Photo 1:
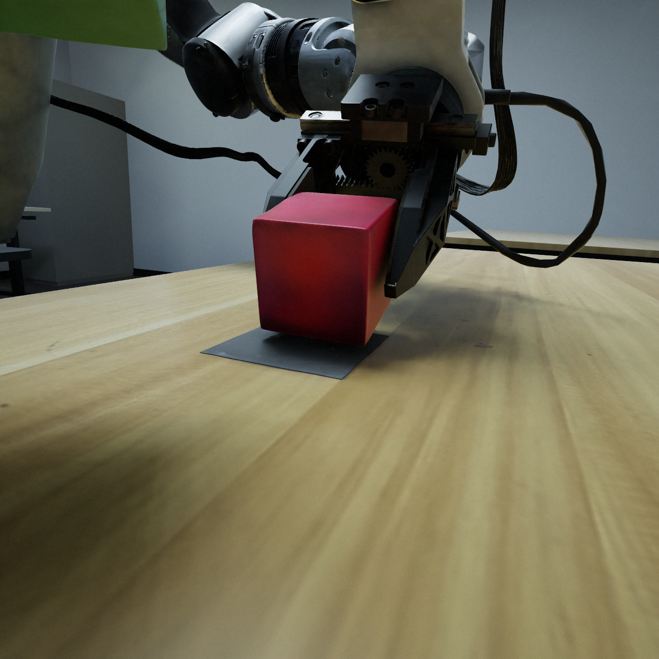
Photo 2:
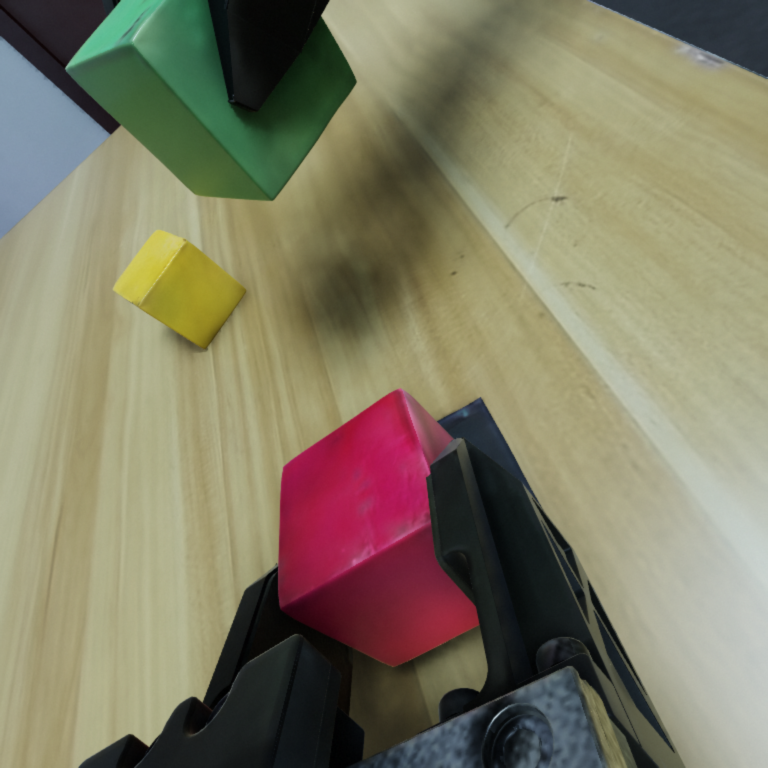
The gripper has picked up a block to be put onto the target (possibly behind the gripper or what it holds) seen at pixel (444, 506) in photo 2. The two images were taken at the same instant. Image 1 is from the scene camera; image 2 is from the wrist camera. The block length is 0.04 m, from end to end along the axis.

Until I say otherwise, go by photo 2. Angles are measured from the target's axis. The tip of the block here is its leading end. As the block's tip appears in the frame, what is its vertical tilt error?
Tip tilted down
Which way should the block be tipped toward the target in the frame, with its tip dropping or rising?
rising
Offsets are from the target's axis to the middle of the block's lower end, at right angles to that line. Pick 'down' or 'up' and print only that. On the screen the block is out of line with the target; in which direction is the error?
down
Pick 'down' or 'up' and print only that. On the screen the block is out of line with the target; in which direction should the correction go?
up
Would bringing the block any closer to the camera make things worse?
Yes
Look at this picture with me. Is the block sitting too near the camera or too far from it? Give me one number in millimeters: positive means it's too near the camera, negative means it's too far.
+10.6 mm
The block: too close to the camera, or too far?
Too close
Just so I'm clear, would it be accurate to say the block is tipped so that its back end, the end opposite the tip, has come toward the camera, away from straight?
No
